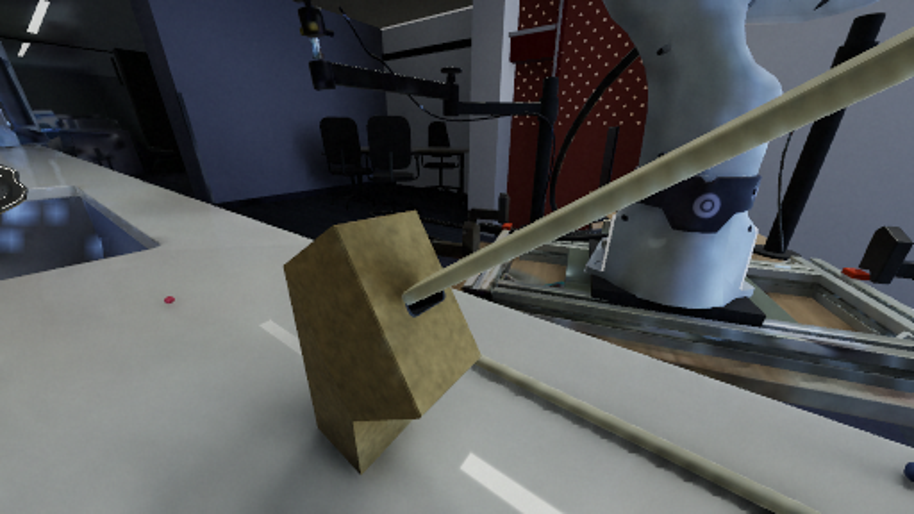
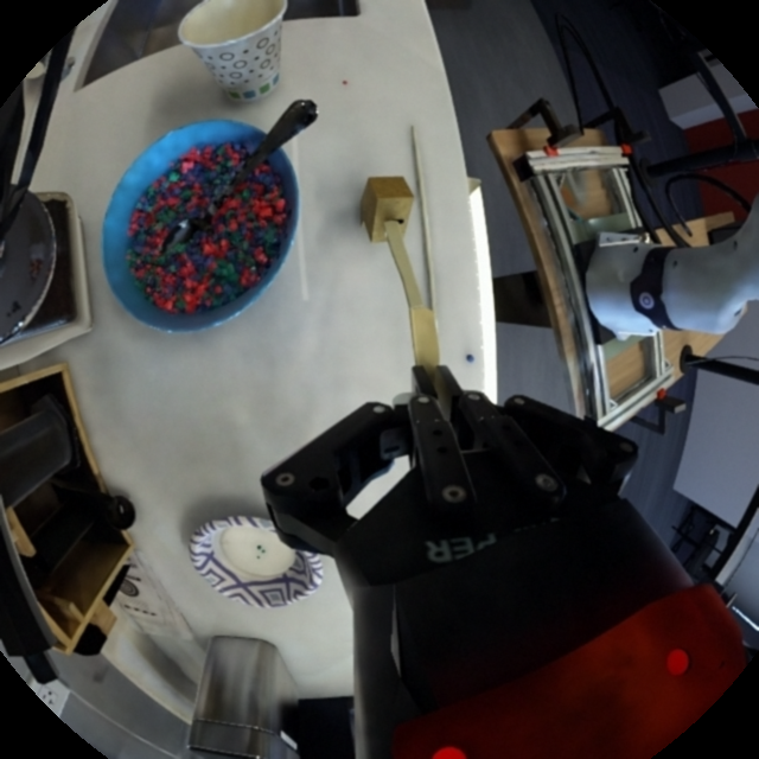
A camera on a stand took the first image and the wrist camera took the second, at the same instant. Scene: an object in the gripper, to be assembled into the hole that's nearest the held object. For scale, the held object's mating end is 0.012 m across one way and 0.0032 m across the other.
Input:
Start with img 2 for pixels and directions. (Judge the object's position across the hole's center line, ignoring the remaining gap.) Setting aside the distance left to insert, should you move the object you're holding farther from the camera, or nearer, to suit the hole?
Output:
Farther

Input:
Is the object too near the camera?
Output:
Yes

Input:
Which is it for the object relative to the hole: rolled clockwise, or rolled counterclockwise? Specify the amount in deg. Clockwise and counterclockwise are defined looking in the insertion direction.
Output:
Counterclockwise, 6°

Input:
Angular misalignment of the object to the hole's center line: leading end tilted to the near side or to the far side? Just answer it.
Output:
Far side

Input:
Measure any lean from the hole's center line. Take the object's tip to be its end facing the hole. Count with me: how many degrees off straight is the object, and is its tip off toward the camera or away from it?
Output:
5 degrees, away from the camera.

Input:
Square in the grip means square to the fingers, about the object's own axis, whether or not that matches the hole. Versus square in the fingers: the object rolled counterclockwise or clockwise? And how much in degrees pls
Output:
Counterclockwise, 1°

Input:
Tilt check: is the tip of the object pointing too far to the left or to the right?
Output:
right

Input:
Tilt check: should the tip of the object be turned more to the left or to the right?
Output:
left
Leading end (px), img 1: (414, 292)
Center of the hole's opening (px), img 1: (426, 298)
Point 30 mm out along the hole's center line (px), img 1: (524, 261)
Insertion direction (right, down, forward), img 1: [-0.73, 0.34, 0.60]
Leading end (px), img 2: (389, 221)
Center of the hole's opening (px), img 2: (394, 221)
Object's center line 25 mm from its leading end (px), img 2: (395, 243)
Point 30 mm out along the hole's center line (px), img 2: (406, 249)
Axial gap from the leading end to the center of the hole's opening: 2.1 mm
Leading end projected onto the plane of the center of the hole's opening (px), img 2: (389, 219)
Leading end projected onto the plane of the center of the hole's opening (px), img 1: (409, 294)
